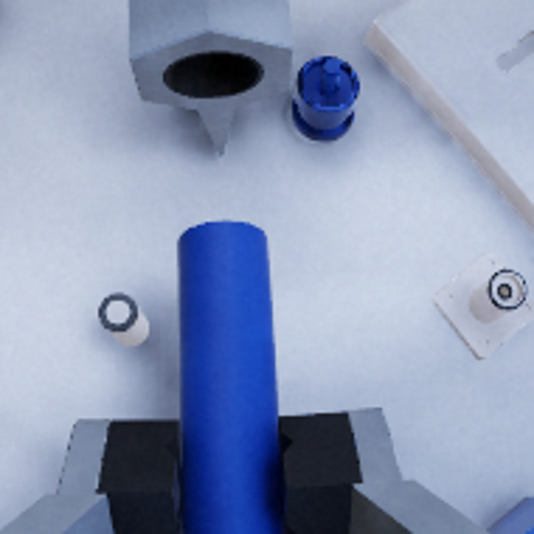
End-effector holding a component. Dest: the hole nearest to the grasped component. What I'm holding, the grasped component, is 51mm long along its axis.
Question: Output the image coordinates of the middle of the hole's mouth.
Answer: (213, 76)
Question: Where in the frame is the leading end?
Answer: (222, 237)
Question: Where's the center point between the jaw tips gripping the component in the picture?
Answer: (230, 445)
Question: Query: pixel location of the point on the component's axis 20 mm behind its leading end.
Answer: (226, 356)
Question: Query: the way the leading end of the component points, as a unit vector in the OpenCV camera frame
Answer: [-0.01, -0.85, 0.53]
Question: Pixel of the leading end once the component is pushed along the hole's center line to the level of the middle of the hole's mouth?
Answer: (212, 71)
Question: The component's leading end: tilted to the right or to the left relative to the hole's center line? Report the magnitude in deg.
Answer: 1° right
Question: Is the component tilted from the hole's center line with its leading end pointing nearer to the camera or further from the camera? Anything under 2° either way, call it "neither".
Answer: further
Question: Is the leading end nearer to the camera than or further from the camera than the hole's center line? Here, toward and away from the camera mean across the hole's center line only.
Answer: nearer
